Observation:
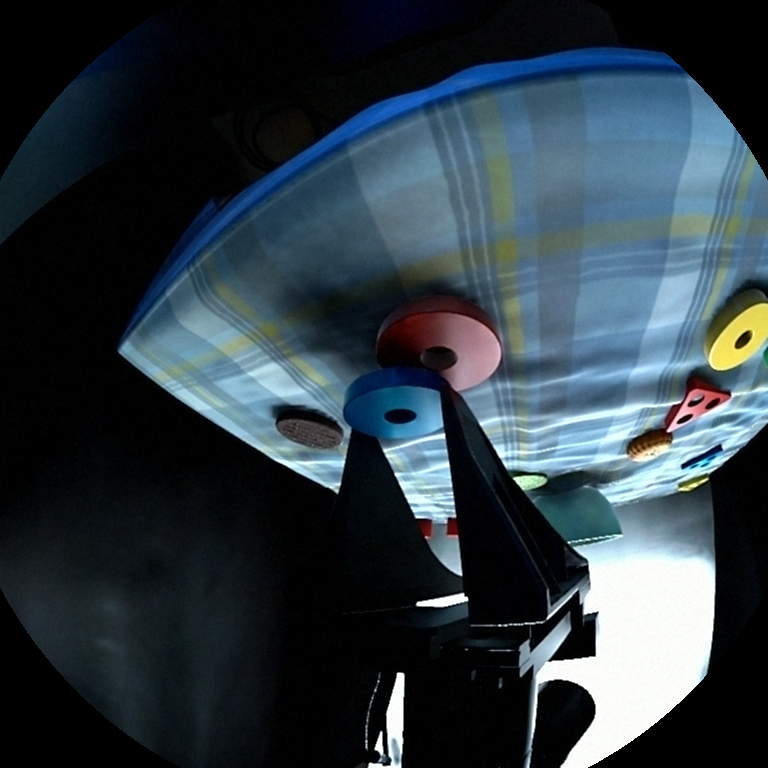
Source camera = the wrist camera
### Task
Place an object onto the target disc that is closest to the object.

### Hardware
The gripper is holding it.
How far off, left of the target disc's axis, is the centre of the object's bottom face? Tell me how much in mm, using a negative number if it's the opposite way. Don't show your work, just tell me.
14.2
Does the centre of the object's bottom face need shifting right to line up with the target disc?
yes
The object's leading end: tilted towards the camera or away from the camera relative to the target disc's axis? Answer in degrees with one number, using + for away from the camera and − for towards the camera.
-1
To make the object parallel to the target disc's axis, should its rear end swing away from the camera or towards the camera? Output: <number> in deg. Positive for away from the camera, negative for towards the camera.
-1
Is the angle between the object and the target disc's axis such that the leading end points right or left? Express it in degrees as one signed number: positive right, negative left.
-8
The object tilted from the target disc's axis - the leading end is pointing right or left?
left
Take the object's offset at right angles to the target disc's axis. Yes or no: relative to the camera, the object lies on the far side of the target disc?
Yes
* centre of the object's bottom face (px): [398, 399]
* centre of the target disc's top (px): [438, 358]
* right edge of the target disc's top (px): [500, 363]
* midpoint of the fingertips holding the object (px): [404, 411]
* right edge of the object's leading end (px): [453, 396]
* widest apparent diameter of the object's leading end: 110 px
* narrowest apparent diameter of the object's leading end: 57 px
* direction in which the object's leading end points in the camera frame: [-0.02, -0.83, 0.55]
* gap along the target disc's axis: 4.0 mm
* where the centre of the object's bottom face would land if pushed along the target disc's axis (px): [399, 391]
